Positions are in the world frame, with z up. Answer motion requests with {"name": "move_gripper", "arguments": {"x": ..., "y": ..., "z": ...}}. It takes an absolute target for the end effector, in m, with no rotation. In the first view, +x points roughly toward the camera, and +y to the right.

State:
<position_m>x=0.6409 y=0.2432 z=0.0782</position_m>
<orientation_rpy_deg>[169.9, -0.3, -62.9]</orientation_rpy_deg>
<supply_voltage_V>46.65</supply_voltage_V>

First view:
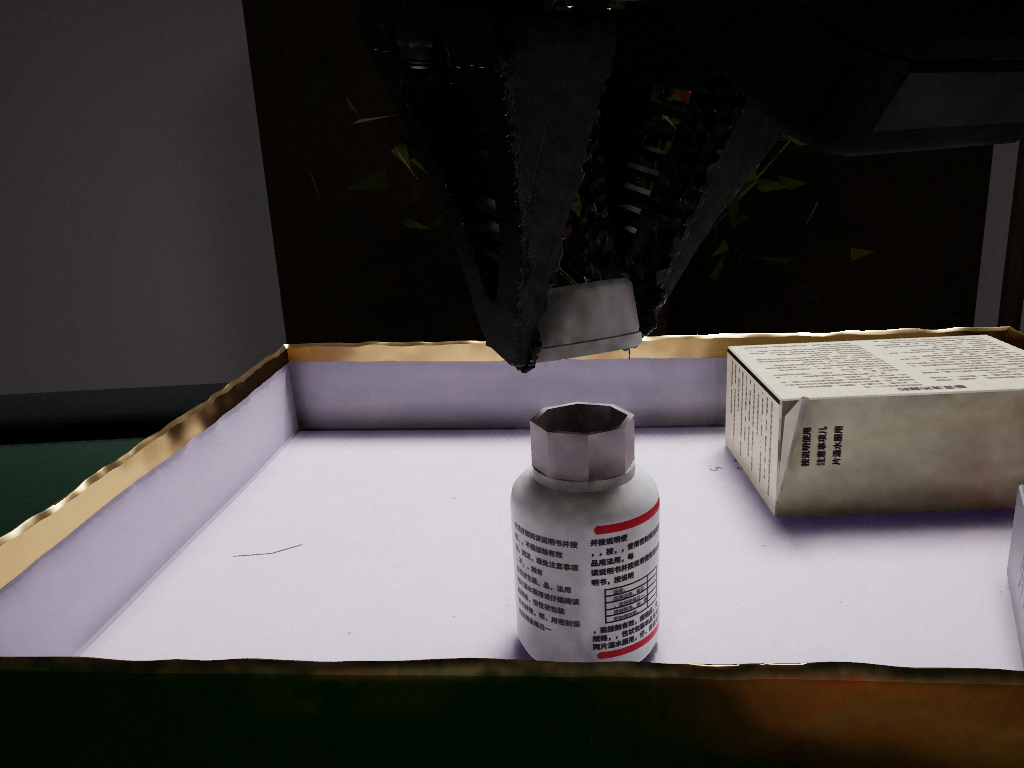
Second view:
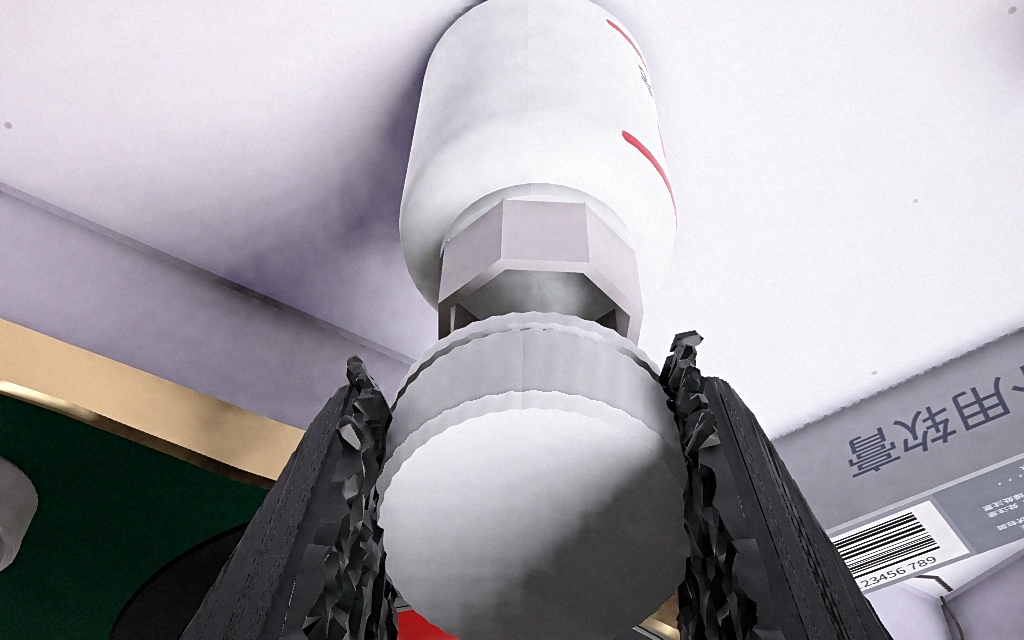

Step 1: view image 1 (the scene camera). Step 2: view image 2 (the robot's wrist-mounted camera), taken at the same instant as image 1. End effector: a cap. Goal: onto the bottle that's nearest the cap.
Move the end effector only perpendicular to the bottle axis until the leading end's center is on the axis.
{"name": "move_gripper", "arguments": {"x": 0.6410, "y": 0.2438, "z": 0.0782}}
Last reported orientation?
[169.9, -0.3, -62.9]
